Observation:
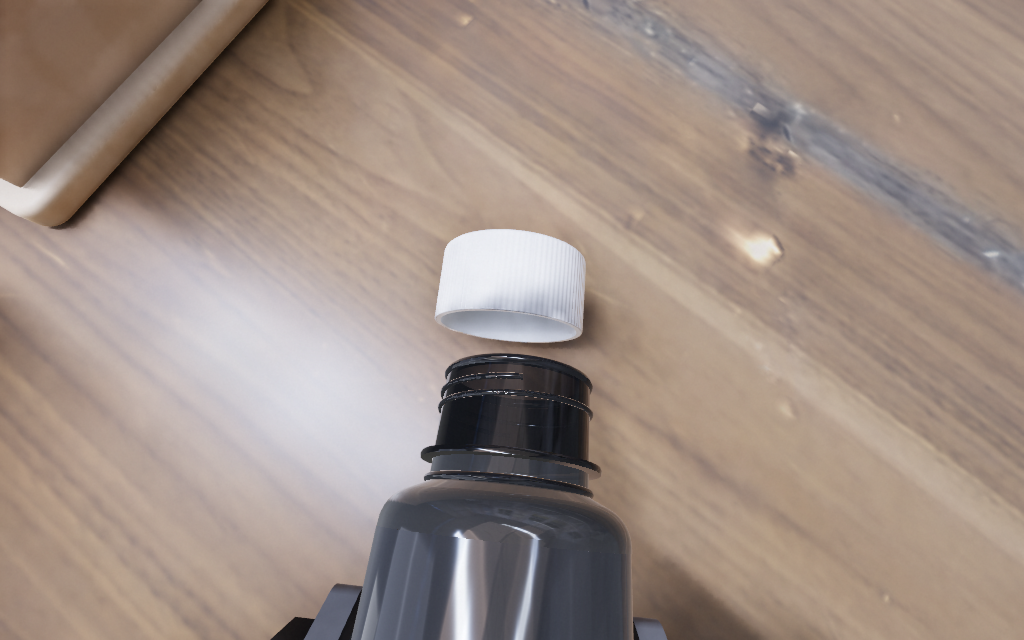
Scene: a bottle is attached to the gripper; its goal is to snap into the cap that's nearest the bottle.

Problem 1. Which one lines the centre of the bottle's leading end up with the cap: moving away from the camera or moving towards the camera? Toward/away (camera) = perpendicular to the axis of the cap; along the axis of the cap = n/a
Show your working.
Leading end at [518, 379], cap at [508, 328]
Gap along the axis ≈ 13.3 mm
Pushed straight in, it lands at [523, 322]
Its miss has a component of 7.5 px towards the camera
Scale that way ≈ 0.91 px/mm
Offset = 7.5 / 0.91 = 8.2 mm
Answer: away
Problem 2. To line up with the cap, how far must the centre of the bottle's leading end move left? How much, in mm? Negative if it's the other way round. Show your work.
Leading end at [518, 379], cap at [508, 328]
Gap along the axis ≈ 13.3 mm
Pushed straight in, it lands at [523, 322]
Its miss has a component of 14.7 px right
Scale that way ≈ 4.15 px/mm
Offset = 14.7 / 4.15 = 3.5 mm
Answer: +3.5
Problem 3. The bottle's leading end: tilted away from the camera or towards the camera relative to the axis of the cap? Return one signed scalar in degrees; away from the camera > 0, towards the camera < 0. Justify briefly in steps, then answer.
If it were straight, the bottle would be seen about 85° from end-on
It's seen about 71° from end-on
Its rear end leans 85 - 71 = 14° towards the camera, so its leading end points away from the camera
Answer: +14
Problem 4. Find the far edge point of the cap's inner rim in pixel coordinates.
[508, 340]
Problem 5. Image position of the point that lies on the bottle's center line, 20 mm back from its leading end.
[509, 474]
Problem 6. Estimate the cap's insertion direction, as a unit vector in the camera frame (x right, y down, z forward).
[0.10, -0.97, 0.23]
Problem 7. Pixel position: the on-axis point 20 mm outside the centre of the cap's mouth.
[500, 409]
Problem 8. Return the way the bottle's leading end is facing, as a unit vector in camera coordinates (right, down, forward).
[0.10, -0.88, 0.46]
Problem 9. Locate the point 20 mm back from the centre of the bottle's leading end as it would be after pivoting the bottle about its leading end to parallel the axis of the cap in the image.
[509, 474]
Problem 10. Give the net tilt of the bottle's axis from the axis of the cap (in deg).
14
